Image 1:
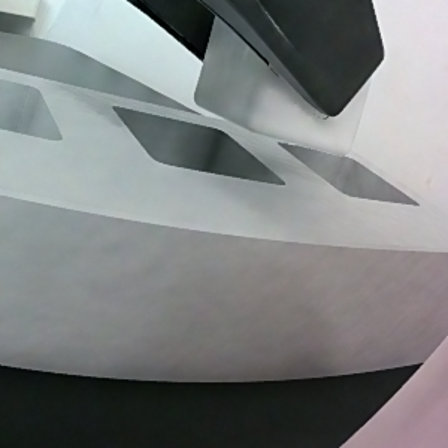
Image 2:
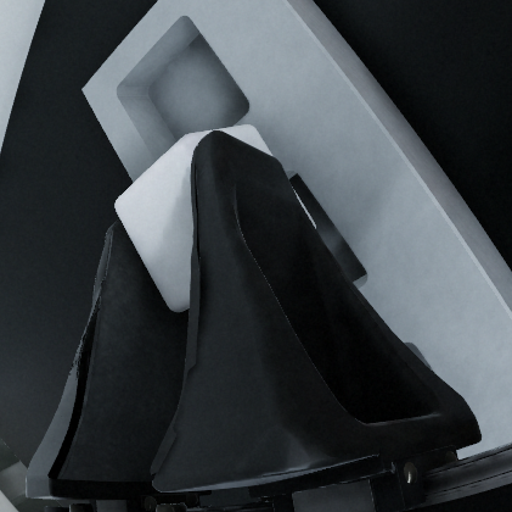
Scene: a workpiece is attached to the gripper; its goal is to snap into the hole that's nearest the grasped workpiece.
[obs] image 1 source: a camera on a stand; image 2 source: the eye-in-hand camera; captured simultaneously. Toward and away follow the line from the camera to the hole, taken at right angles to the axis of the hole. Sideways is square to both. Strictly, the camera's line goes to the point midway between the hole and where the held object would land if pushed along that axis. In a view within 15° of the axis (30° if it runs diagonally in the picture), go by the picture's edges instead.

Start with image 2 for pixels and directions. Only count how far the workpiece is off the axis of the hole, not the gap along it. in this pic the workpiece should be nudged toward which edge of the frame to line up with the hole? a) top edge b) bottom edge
b
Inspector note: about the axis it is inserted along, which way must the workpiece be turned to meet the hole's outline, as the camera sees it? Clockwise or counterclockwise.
counterclockwise
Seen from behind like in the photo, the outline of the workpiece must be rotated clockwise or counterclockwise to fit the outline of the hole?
counterclockwise
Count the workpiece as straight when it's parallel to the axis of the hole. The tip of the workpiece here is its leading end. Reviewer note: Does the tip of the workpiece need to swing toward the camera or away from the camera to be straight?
The tip needs to swing 6° away from the camera.
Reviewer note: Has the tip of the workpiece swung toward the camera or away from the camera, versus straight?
The tip has swung 6° toward the camera.
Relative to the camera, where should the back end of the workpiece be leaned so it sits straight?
Toward the camera
